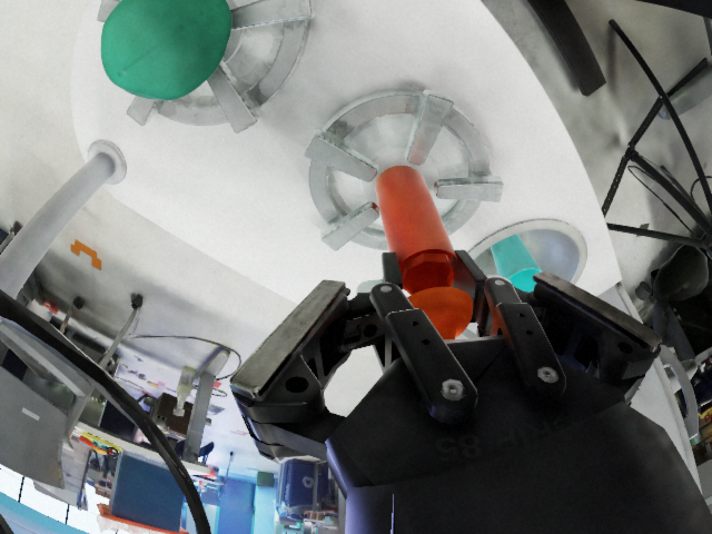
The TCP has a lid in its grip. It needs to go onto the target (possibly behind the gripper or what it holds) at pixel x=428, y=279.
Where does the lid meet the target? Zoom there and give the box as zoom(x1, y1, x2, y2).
zoom(360, 180, 520, 340)
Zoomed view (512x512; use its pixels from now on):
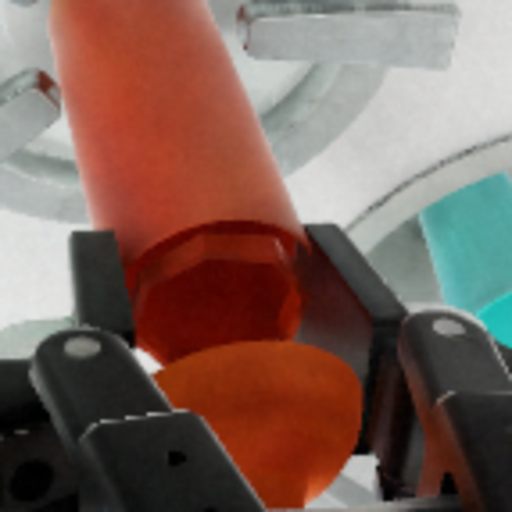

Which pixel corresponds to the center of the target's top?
(219, 316)

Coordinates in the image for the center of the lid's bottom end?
(238, 416)

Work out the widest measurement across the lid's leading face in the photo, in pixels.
251 px

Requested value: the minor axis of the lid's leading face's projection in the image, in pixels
140 px

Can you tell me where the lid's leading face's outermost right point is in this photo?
(362, 393)

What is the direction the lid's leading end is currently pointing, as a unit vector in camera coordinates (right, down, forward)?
[0.01, -0.73, 0.68]

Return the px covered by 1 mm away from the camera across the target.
4.1

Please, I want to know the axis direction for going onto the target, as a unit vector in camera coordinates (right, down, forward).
[0.00, -0.72, 0.70]

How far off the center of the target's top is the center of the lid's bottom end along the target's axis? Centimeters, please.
2.23 cm

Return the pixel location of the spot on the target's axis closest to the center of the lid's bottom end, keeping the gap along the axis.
(241, 432)

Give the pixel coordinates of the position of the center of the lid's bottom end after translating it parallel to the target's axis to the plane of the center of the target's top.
(215, 300)

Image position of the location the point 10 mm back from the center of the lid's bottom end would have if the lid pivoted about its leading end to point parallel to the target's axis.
(249, 476)

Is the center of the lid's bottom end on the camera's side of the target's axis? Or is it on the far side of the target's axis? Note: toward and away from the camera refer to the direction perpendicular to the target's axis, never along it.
camera's side

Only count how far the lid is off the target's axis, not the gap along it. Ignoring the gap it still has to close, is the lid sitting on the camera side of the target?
Yes
